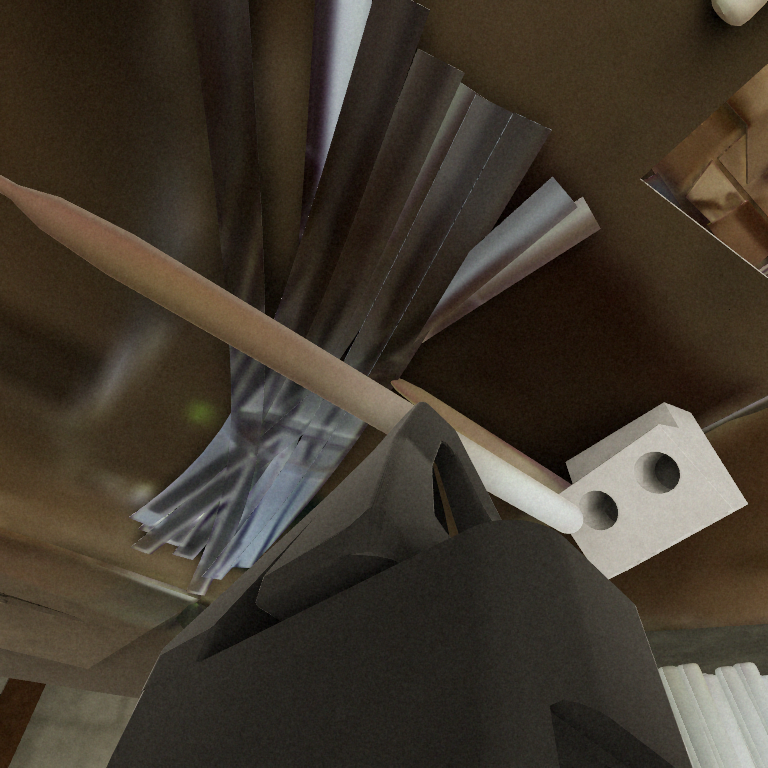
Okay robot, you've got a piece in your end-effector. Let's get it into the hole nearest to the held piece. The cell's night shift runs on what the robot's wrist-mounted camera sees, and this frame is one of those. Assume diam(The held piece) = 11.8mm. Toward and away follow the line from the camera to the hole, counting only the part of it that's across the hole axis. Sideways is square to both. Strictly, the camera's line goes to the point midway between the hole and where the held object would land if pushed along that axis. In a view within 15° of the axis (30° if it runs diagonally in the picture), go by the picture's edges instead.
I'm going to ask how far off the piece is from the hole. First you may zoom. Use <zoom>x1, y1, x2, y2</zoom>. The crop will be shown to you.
<zoom>510, 430, 700, 620</zoom>
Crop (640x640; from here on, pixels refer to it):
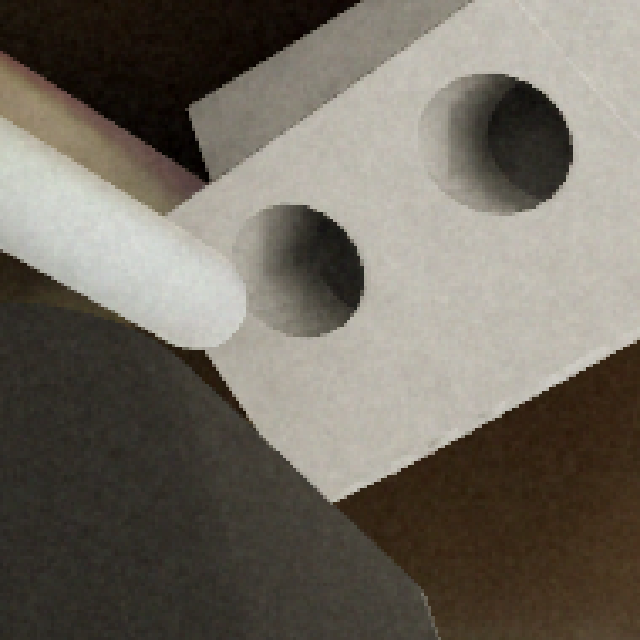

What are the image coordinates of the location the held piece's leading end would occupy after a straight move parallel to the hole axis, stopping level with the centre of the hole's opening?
(312, 280)

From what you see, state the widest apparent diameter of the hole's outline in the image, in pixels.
143 px

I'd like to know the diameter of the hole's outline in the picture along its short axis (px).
124 px

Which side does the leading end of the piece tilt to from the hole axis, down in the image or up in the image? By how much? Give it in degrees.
Down, 19°

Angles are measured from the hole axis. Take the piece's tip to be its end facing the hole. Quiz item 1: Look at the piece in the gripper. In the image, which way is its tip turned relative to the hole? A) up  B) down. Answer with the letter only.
B

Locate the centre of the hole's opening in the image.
(295, 270)

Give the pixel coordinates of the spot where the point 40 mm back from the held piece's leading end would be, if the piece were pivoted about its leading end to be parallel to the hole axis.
(31, 337)

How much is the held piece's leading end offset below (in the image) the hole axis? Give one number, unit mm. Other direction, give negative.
2

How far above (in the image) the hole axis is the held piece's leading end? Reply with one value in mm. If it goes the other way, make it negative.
-2

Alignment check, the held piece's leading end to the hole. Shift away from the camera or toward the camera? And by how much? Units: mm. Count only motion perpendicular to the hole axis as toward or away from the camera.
Away, 2 mm

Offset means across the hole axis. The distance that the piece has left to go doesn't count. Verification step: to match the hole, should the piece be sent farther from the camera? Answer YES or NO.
YES

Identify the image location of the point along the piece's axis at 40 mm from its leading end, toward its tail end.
(26, 198)

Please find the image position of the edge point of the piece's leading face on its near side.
(251, 294)

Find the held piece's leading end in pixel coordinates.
(203, 302)

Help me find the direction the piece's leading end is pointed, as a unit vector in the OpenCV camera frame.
[0.68, 0.43, 0.59]
